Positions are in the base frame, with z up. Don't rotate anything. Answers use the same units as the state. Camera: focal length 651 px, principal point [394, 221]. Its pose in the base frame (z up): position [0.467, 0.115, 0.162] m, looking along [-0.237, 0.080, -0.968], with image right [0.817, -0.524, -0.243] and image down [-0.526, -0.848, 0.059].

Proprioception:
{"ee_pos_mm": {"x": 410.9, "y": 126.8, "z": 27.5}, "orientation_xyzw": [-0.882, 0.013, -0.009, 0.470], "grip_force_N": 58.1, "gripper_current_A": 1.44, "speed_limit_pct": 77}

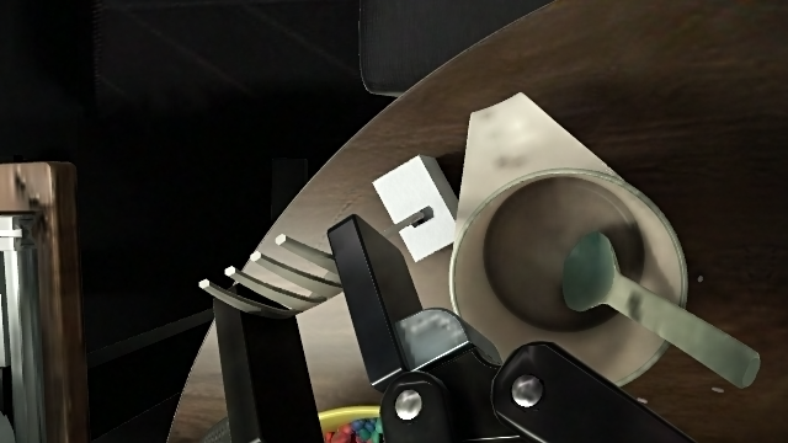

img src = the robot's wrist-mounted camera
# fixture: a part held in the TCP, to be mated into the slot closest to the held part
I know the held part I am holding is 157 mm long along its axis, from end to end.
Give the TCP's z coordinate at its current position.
27.5 mm
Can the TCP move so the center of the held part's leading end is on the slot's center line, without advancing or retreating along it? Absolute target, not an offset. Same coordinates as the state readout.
{"x": 408.3, "y": 127.9, "z": 27.5}
